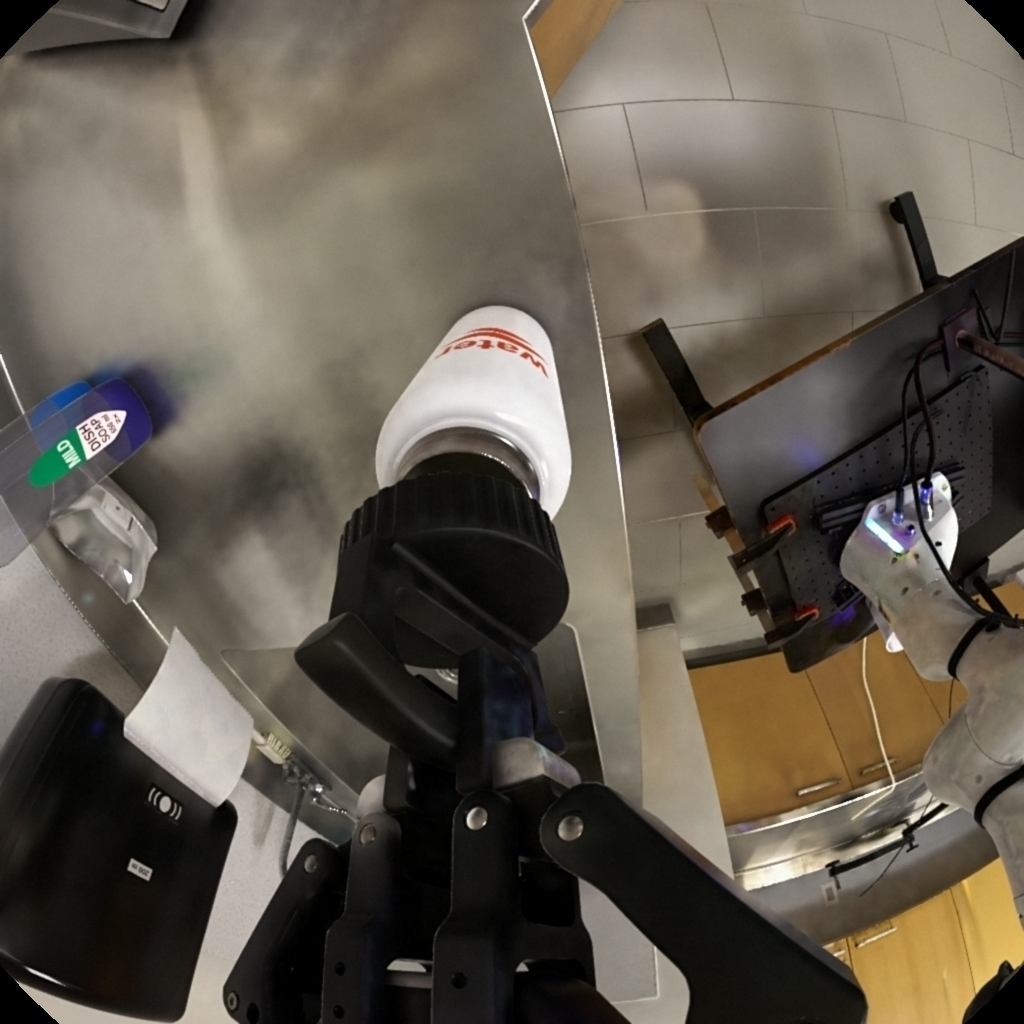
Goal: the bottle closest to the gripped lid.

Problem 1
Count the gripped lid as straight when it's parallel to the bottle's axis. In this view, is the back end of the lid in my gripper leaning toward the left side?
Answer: No

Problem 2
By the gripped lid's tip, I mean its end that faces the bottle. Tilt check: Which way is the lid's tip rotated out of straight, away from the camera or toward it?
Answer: The tip is rotated 7° toward the camera.

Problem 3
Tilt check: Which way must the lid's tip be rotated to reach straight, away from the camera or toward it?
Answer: The tip must be rotated 7° away from the camera.

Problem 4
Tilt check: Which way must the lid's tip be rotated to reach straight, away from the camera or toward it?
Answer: The tip must be rotated 7° away from the camera.

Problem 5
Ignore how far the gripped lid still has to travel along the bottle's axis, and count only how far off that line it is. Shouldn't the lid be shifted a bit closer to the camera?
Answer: No

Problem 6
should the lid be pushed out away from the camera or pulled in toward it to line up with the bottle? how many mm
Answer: pushed out away from the camera, 8.6 mm
